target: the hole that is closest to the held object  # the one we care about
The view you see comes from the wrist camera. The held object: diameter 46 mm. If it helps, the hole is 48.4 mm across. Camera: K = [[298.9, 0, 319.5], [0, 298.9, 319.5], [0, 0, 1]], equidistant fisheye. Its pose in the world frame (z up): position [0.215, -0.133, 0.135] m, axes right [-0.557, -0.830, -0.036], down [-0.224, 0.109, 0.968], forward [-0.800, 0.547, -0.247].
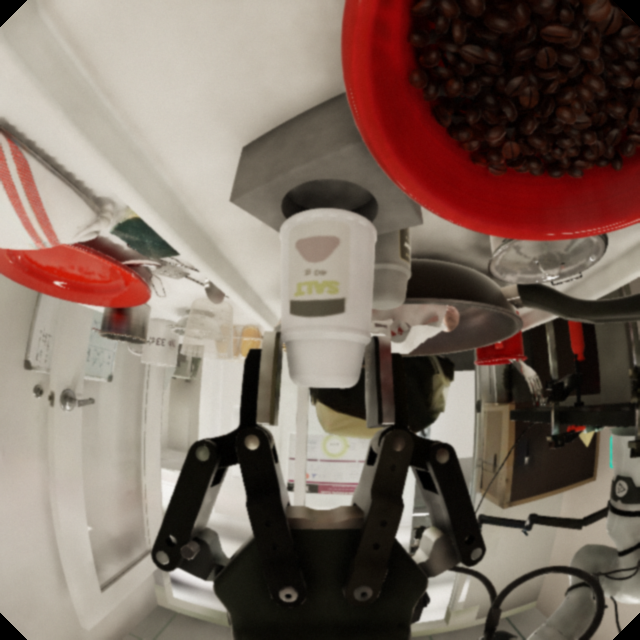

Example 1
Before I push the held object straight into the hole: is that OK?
Yes. It's lined up and straight, so guide it straight in.
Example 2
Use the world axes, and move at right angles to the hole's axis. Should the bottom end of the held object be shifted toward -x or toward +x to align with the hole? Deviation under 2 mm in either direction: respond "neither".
neither
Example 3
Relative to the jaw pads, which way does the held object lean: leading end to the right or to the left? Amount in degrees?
0 degrees
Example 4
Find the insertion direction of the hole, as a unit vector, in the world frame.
[0.00, 0.00, -1.00]
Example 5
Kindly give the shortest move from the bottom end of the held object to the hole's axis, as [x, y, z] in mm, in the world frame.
[-0.4, -0.2, 0.0]
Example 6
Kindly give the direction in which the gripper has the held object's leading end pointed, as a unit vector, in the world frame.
[0.02, -0.01, -1.00]
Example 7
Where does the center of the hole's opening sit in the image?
(329,210)
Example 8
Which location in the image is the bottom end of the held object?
(328,234)
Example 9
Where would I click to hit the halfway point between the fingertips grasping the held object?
(325,337)
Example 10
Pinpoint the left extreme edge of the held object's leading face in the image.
(280,234)
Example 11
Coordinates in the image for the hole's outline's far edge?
(329,234)
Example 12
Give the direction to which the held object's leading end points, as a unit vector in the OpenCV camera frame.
[0.03, -0.97, 0.23]
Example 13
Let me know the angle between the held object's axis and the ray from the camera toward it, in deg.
60 degrees
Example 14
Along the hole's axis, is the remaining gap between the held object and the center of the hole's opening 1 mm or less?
No
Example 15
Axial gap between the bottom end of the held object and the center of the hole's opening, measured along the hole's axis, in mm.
14.6 mm
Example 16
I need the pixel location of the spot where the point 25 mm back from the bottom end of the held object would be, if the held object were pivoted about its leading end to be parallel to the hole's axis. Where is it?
(326,283)
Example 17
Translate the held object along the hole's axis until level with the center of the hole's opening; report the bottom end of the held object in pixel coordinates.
(328,210)
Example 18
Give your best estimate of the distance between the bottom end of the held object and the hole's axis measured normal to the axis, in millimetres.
0.5 mm
